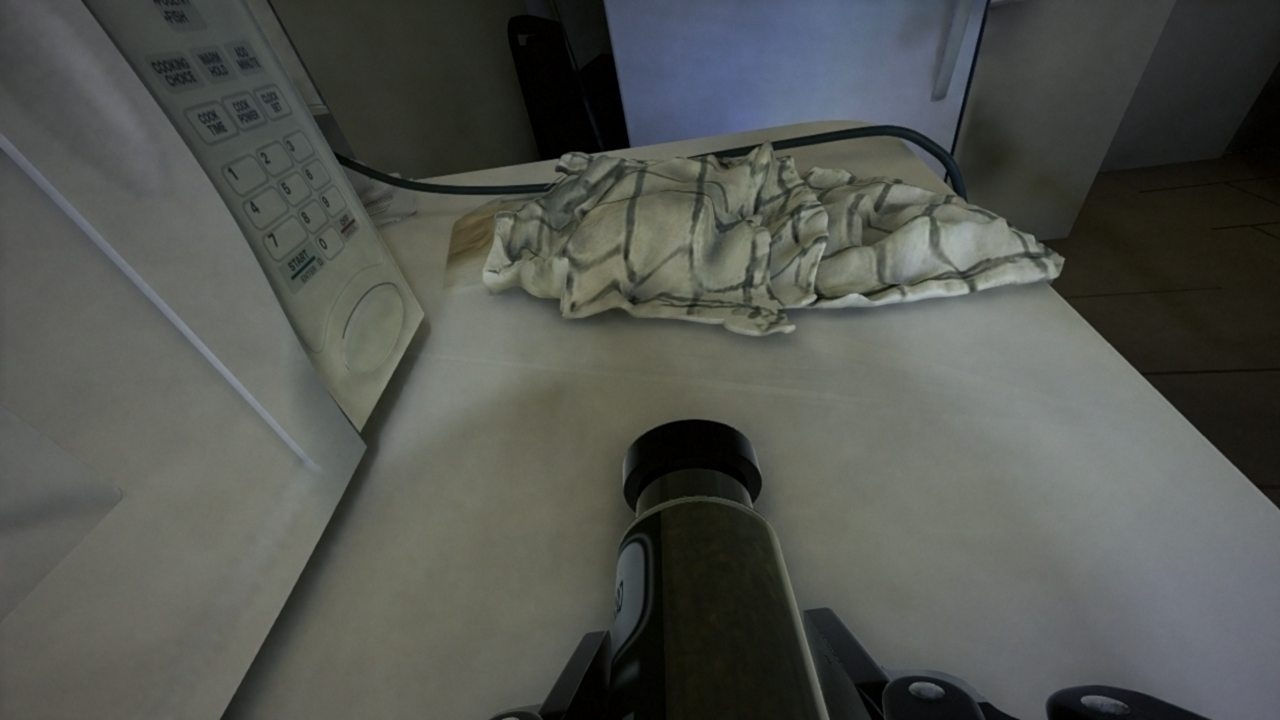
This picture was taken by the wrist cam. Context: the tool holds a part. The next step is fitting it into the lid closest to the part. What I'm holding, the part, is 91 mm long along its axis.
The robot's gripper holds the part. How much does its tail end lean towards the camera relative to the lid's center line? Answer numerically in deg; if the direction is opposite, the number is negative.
9

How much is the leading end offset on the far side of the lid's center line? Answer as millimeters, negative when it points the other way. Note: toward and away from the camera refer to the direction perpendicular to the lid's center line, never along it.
-3.1

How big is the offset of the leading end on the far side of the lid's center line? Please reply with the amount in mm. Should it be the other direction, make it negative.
-3.1
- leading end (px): (693, 510)
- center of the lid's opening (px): (692, 491)
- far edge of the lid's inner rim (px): (695, 521)
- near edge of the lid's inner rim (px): (688, 457)
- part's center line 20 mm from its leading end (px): (700, 570)
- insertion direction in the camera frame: [-0.02, -0.64, 0.77]
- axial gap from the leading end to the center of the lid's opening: 8.3 mm
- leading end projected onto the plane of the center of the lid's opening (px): (690, 486)
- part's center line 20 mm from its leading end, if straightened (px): (701, 576)
